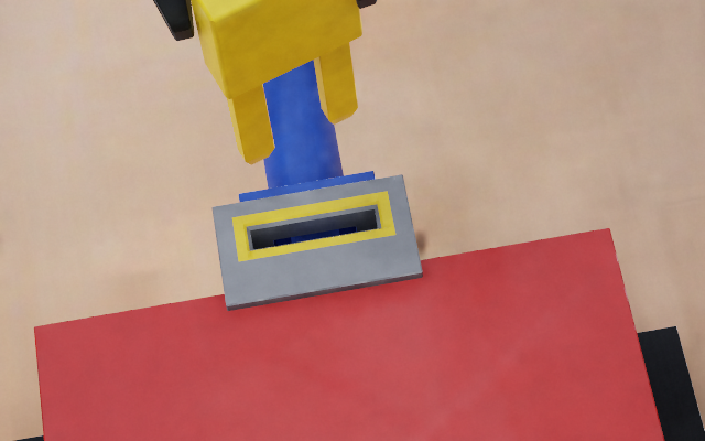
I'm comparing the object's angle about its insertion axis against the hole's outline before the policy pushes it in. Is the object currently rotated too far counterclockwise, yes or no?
Yes.
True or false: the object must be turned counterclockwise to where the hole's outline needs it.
False
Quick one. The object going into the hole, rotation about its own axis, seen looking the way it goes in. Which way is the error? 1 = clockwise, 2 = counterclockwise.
2
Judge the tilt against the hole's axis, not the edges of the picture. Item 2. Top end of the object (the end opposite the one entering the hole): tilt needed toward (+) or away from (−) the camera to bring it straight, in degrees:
-7°
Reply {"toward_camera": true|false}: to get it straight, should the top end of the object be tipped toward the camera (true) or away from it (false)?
{"toward_camera": false}
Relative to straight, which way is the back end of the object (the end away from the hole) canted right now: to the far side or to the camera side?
Camera side
